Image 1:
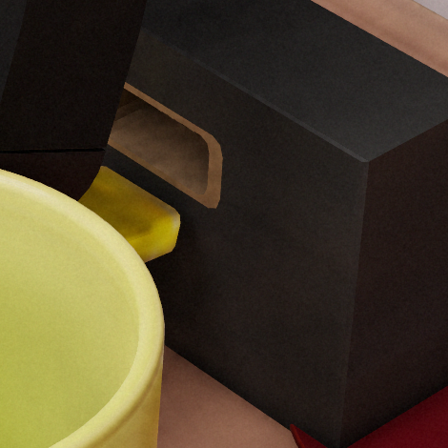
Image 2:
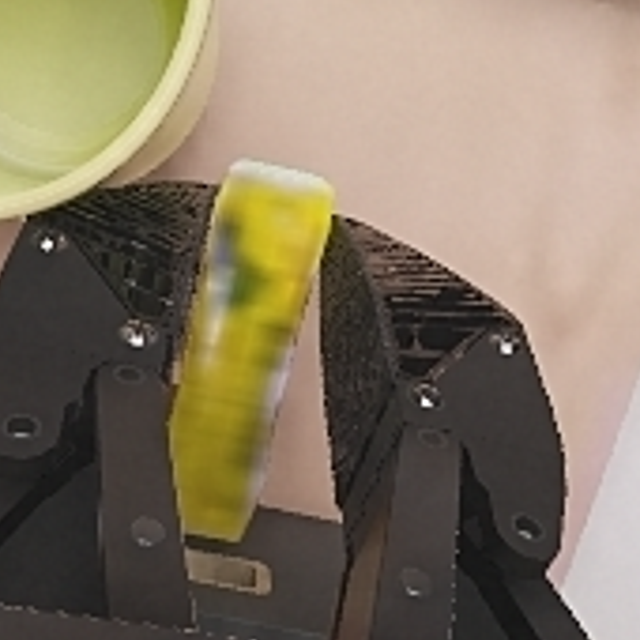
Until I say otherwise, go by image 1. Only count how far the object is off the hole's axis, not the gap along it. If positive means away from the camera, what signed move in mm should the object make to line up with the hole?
-9.3 mm

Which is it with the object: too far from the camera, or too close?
Too far from the camera, 9.3 mm.

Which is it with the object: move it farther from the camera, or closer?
Move it closer to the camera, 9.3 mm.

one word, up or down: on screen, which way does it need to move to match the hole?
up

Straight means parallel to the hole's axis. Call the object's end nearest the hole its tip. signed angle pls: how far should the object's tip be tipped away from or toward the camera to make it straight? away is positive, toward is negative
-11°

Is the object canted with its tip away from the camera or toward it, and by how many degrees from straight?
Tip away from the camera, 11°

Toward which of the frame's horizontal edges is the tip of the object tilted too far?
Toward the bottom edge

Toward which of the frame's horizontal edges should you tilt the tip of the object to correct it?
Toward the top edge

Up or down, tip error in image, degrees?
Down 10°
